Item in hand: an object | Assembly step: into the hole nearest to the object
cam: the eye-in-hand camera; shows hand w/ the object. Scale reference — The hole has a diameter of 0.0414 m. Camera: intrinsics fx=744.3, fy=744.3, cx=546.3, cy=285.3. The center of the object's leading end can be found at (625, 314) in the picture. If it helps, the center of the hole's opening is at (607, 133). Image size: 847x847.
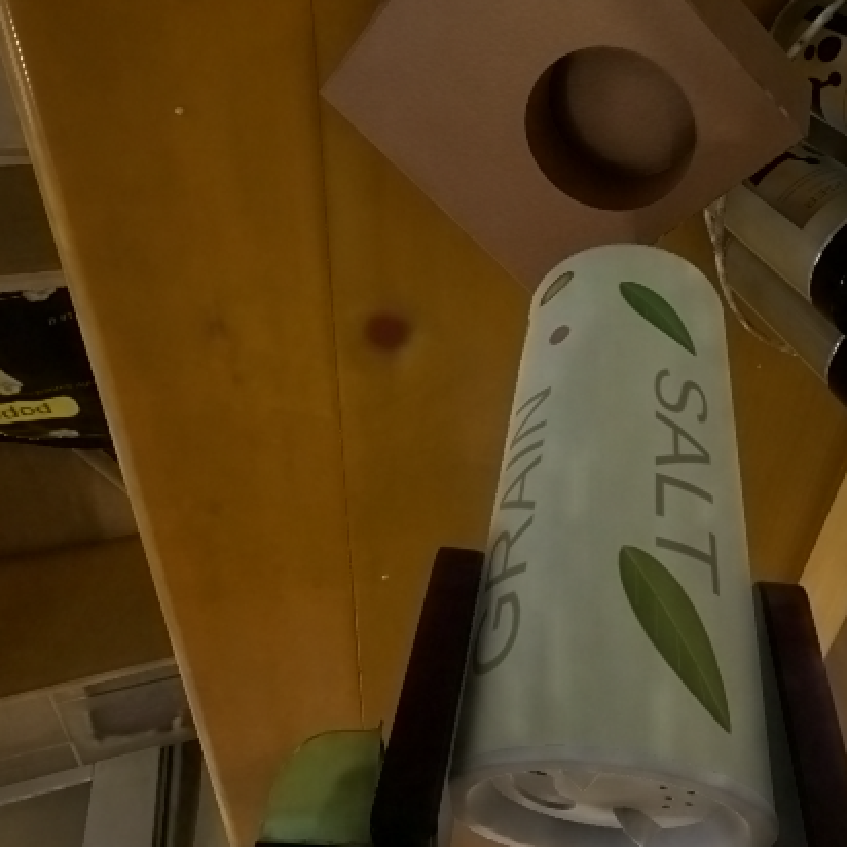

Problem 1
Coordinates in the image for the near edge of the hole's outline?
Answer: (641, 54)

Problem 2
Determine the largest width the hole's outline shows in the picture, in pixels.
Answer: 176 px

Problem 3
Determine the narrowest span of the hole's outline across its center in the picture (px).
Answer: 159 px

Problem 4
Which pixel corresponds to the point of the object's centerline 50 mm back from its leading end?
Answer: (617, 521)

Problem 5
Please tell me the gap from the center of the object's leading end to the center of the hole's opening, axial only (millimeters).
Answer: 35.7 mm

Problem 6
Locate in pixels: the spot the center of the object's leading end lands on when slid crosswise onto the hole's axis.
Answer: (564, 207)

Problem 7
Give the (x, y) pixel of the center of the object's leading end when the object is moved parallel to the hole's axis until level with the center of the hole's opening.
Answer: (657, 229)

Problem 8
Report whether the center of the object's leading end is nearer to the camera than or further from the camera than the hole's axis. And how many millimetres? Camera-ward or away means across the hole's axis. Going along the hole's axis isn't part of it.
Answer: Further, 18.4 mm

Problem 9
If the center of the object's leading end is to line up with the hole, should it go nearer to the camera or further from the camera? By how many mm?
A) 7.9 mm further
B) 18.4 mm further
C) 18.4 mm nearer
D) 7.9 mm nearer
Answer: C

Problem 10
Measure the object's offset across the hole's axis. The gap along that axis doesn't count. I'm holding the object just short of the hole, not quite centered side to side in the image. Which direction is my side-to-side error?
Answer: Rightward.

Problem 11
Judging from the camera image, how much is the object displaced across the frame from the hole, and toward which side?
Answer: 20.8 mm toward the right

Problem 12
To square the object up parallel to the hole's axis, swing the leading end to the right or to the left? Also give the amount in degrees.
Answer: Right, 12°

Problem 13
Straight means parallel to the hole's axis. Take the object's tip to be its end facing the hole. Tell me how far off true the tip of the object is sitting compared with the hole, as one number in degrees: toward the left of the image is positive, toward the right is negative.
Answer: 12°
